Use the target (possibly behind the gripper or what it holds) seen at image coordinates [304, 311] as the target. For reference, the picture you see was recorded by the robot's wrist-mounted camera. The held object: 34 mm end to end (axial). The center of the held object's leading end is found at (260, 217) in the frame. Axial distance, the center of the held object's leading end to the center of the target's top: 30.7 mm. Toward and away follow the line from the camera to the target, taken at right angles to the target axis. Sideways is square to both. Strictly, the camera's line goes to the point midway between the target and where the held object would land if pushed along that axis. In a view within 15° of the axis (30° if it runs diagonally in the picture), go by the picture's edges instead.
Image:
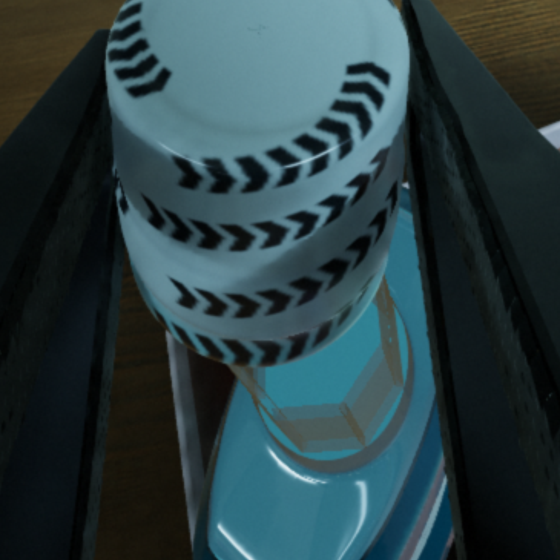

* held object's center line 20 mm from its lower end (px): (259, 115)
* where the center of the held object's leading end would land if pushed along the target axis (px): (300, 294)
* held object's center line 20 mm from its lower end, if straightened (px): (222, 147)
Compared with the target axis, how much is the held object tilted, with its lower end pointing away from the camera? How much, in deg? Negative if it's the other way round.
-3
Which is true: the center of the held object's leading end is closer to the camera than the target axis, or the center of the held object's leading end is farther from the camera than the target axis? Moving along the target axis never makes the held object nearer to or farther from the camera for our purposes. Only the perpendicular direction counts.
farther
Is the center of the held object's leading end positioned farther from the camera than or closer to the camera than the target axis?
farther
